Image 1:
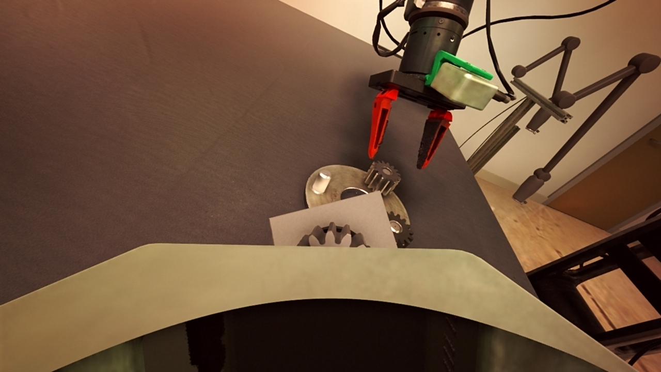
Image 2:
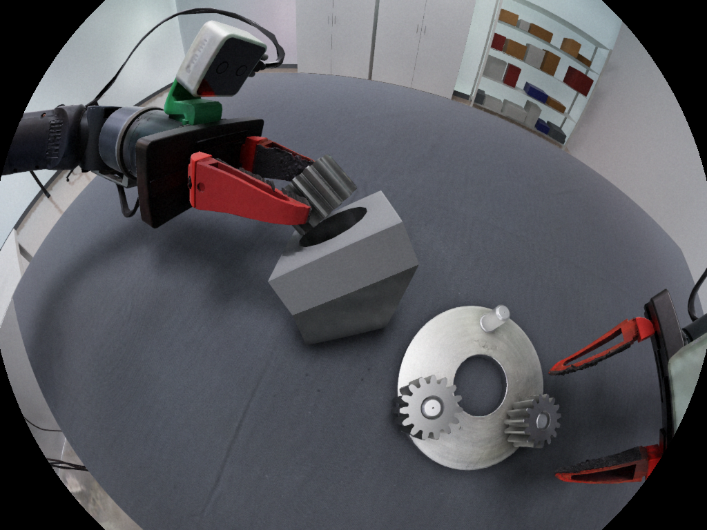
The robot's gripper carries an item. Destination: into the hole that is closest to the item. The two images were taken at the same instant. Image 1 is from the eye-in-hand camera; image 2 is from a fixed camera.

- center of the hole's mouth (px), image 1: [333, 264]
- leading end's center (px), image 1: [333, 260]
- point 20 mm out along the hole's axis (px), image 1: [332, 267]
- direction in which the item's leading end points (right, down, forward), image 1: [0.05, -0.02, 1.00]
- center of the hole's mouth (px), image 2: [332, 225]
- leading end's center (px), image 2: [329, 210]
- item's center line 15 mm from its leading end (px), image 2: [311, 191]
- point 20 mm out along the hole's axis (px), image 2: [316, 195]
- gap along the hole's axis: 9.0 mm
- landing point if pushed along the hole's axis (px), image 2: [335, 224]
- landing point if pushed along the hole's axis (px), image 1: [334, 259]
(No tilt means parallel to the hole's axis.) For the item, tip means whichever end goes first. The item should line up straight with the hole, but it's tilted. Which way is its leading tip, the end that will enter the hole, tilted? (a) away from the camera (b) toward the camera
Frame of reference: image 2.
b
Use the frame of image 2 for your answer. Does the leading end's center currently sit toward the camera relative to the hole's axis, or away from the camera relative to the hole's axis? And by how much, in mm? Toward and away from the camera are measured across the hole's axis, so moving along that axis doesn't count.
1.5 mm toward
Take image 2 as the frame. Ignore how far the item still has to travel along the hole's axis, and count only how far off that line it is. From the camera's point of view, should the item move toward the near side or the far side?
Toward the far side.
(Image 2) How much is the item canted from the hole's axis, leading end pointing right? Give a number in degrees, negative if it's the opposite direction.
+13
